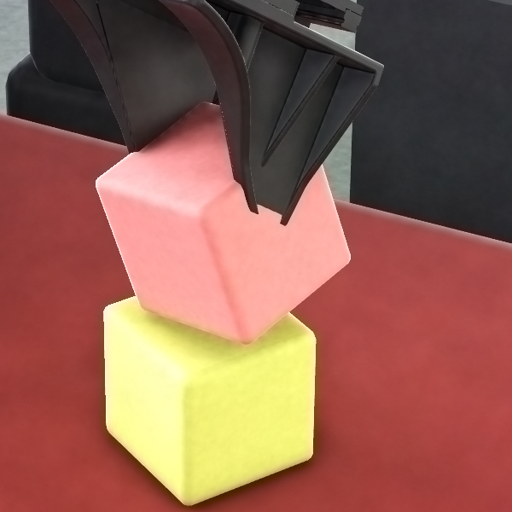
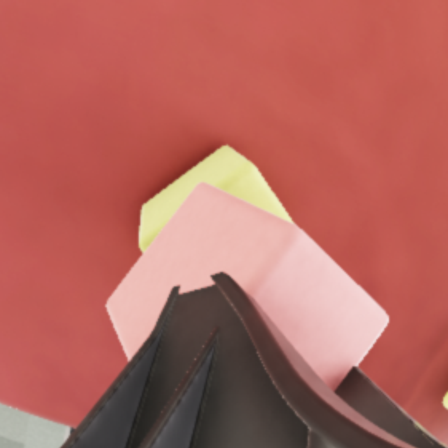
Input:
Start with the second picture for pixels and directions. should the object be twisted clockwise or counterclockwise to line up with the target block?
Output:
clockwise

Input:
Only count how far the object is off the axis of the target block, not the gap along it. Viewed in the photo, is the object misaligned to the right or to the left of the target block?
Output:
Left

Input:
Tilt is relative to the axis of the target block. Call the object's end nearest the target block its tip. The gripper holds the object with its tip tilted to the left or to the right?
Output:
The tip is tilted to the left.

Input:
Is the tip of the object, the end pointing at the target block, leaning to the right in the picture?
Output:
No
